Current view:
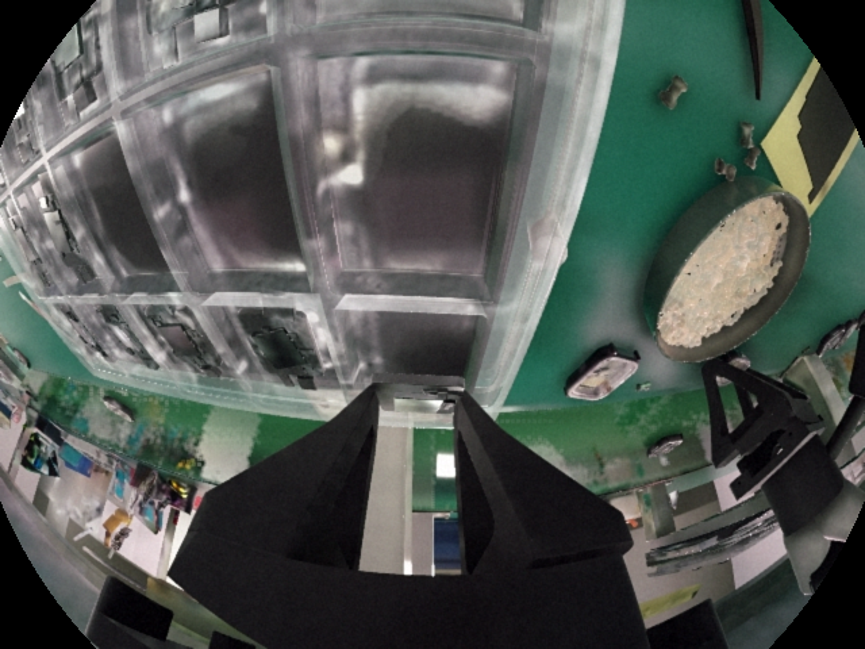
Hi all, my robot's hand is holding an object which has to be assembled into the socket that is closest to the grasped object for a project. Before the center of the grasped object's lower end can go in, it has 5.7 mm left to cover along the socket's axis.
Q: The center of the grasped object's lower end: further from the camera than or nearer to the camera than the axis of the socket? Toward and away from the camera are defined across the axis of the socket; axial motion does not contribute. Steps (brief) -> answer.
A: Leading end at [417, 392], socket at [411, 375]
Gap along the axis ≈ 5.7 mm
Pushed straight in, it lands at [418, 378]
Its miss has a component of 2.8 px further from the camera
Scale that way ≈ 1.52 px/mm
Offset = 2.8 / 1.52 = 1.8 mm
Answer: Further
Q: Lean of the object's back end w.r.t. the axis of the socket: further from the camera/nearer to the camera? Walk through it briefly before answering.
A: Leading end at [417, 392]
10 mm back along its center line: [416, 419]
If it were straight, that would be at [416, 417]
The difference has a component of 3.2 px further from the camera
At about 1.28 px/mm, that's 3.2 / 1.28 = 2.5 mm
Its back end leans asin(2.5 / 10) = 14° that way, so its leading end points nearer to the camera
Answer: Further
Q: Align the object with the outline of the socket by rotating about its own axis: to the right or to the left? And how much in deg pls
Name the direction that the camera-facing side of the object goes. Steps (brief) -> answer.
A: Across its leading end, its midline runs from [377, 389] to [458, 393]
Matched to the socket, that would run from [377, 389] to [458, 393]
So it's rolled about 0°
Answer: 0 degrees
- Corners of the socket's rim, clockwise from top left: [335, 310], [489, 316], [462, 416], [360, 412]
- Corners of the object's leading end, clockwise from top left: [370, 371], [465, 376], [452, 406], [382, 403]
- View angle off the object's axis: 73 degrees
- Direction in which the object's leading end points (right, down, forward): [0.03, -0.88, 0.48]
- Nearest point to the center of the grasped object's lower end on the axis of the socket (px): [410, 389]
